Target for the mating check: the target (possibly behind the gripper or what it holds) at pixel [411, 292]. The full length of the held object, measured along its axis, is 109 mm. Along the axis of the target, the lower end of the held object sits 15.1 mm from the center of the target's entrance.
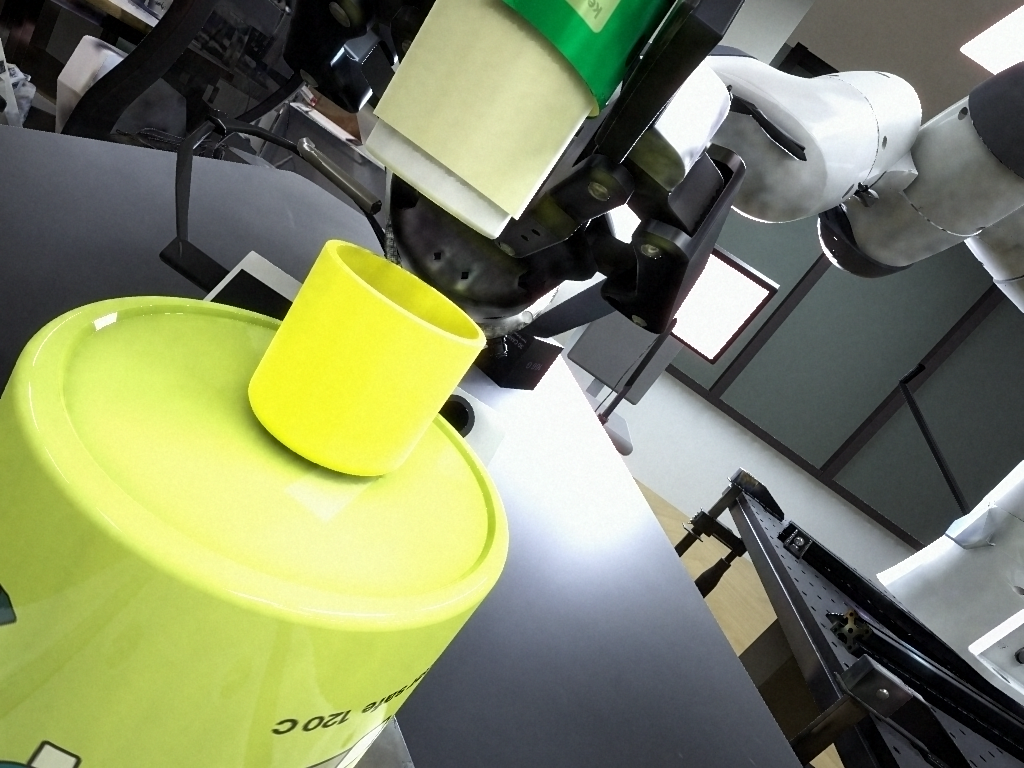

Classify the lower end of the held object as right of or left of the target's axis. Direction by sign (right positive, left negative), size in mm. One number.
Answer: -5
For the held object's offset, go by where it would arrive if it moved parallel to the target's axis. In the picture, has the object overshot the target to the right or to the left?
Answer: It has overshot to the left.
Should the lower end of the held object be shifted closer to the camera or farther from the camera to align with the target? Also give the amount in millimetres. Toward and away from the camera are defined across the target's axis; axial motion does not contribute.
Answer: closer, 1 mm
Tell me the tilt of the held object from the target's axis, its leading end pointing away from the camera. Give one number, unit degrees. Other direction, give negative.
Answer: 0
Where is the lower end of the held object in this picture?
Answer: [431, 196]
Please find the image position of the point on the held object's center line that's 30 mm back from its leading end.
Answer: [540, 21]
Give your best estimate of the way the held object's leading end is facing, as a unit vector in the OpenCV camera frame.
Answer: [-0.57, 0.78, 0.24]
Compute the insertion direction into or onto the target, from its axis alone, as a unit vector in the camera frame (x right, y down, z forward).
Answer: [-0.56, 0.79, 0.24]
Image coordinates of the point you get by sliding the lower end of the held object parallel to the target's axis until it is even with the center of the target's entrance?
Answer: [384, 274]
